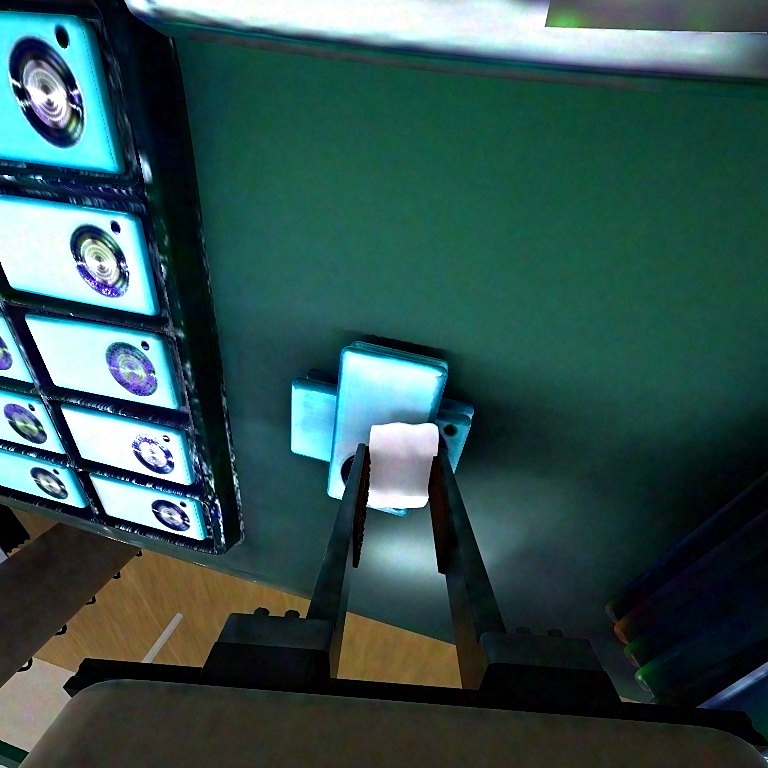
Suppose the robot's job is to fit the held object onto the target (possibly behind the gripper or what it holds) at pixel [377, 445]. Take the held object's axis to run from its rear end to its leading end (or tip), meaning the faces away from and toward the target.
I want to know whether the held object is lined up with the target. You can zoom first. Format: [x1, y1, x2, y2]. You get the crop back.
[240, 220, 570, 550]
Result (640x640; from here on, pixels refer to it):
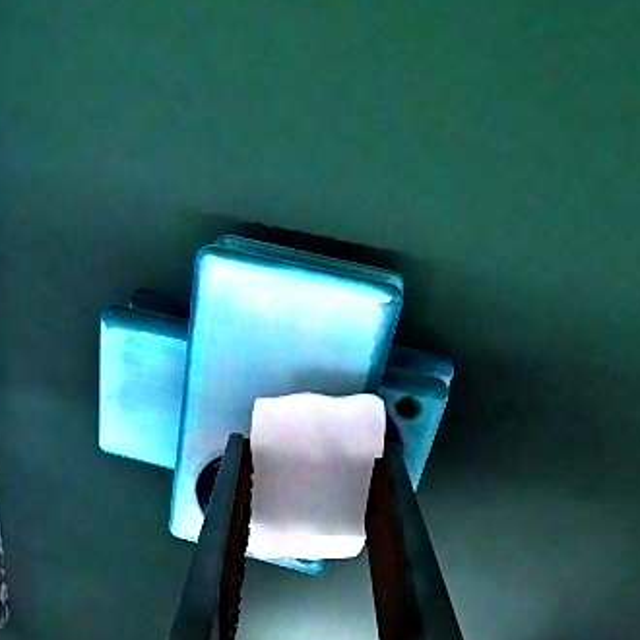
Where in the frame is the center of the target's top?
(267, 436)
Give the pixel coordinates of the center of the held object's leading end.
(313, 477)
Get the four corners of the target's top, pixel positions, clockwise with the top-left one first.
(196, 253), (401, 298), (322, 579), (168, 537)
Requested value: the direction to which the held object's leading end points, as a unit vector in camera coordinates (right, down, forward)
[0.04, -0.49, 0.87]
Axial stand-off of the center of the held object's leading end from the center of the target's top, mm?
11 mm
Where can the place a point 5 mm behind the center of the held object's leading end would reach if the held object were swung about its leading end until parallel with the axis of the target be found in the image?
(310, 490)
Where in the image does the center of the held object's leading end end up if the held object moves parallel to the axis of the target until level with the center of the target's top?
(318, 452)
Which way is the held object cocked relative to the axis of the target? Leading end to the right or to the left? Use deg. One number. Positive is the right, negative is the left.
-9
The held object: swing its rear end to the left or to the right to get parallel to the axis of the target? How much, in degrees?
Left, 9°
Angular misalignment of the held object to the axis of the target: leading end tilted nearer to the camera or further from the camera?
Nearer
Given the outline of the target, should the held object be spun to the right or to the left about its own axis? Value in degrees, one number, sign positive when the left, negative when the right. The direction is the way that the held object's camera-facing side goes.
-6
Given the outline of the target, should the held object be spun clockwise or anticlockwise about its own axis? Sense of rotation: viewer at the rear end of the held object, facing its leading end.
Clockwise
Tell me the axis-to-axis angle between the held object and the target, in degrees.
10°
